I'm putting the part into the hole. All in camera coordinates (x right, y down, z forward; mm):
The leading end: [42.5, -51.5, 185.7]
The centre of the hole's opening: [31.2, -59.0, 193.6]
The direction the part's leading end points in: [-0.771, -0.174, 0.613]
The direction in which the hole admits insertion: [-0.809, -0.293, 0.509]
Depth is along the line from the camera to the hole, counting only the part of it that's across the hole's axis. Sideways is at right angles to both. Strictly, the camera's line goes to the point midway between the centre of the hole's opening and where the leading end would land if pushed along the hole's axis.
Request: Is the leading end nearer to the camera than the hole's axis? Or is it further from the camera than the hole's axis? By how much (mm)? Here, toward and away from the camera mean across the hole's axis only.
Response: 1.2 mm nearer

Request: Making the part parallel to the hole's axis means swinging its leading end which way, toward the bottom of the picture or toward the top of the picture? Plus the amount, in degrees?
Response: 8° up

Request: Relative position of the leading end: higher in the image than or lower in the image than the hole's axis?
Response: lower

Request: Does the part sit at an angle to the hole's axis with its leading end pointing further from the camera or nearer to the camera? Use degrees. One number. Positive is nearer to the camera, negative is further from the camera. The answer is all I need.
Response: -5
